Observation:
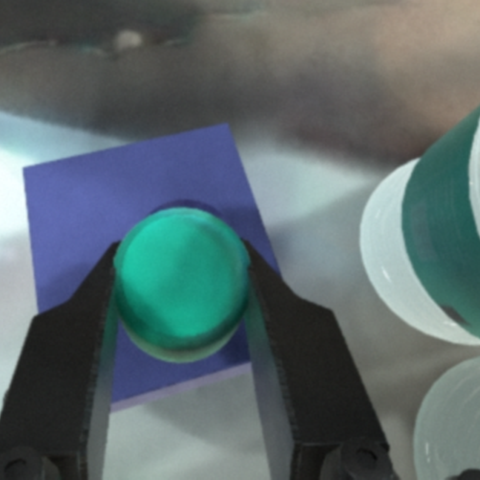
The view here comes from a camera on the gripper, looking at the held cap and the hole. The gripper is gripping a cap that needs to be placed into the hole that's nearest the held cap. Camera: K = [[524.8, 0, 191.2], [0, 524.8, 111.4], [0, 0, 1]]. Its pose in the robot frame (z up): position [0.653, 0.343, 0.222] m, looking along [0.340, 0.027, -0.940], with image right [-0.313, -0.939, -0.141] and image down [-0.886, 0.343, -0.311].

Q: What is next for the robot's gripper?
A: Shift the cap 1.4 mm to the right and 17.7 mm toward the top of the picture. Then push it straight in.
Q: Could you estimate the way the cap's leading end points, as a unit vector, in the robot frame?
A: [-0.18, 0.24, -0.95]
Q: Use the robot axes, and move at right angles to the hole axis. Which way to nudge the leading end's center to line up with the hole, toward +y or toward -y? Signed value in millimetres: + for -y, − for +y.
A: +6.2
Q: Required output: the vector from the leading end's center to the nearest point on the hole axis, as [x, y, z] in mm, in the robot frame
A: [16.0, -6.2, -4.4]
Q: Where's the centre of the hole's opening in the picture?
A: [185, 249]
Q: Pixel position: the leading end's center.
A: [180, 292]
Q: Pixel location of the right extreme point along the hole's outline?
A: [239, 250]
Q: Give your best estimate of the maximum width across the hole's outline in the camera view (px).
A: 107
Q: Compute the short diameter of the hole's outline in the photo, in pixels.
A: 105
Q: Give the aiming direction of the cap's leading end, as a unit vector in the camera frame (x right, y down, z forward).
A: [-0.04, 0.54, 0.84]
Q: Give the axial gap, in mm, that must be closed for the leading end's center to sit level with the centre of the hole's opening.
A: 23.0 mm
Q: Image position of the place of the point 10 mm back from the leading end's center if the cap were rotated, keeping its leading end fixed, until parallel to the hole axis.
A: [181, 281]
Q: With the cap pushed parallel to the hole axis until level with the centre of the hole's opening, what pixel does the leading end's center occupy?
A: [179, 312]
